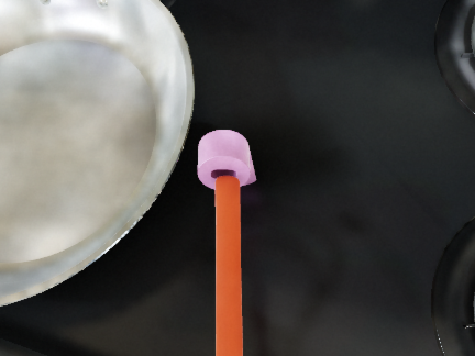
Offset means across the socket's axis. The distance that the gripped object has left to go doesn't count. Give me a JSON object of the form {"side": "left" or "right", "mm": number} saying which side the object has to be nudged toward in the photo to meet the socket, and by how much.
{"side": "left", "mm": 2}
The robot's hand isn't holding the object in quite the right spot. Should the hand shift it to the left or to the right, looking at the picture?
It should shift it to the left.
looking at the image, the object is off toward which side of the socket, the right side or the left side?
the right side
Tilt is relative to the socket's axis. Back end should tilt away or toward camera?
away
